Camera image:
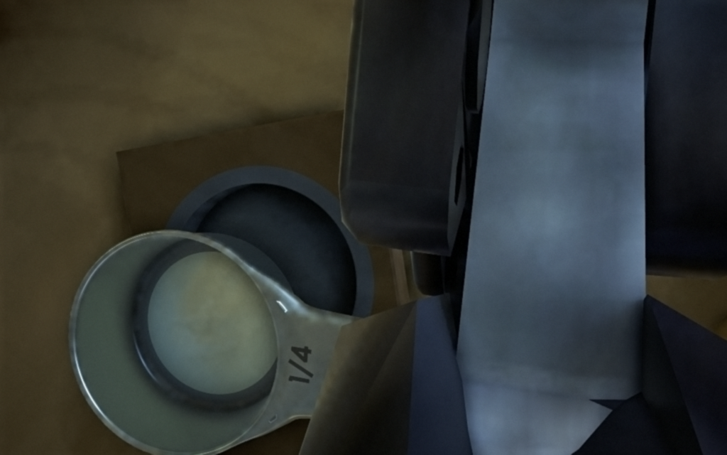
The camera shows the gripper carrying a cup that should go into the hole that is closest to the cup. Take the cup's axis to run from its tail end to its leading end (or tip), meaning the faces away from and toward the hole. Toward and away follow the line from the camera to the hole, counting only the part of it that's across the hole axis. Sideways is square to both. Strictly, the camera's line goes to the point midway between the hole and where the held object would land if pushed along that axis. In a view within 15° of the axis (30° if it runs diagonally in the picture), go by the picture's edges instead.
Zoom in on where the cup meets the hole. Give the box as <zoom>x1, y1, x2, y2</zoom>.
<zoom>0, 45, 410, 455</zoom>
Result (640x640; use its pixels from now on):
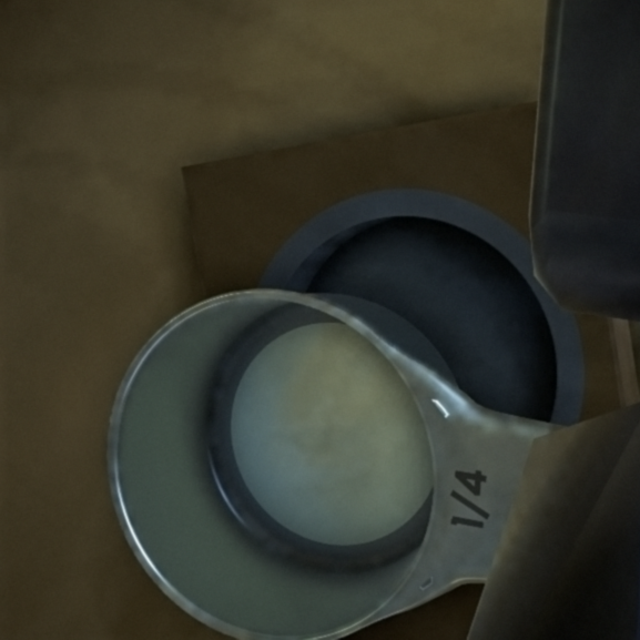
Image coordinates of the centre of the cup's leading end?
[335, 433]
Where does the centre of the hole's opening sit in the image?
[407, 369]
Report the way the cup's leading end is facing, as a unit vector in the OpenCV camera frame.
[0.19, -0.08, 0.98]
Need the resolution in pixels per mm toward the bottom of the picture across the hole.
5.4
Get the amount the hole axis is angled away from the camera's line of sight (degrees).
23
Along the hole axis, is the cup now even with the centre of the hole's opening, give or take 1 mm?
Yes
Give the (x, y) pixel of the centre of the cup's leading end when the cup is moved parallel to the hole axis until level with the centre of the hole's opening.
[336, 433]
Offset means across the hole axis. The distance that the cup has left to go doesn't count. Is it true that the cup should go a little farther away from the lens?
No
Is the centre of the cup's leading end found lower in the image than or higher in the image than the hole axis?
Lower
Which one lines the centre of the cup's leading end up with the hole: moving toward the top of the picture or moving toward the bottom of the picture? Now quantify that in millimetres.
4.7 mm up
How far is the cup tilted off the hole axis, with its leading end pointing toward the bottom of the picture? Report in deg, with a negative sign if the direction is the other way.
0
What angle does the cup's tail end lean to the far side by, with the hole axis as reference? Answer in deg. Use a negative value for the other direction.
0
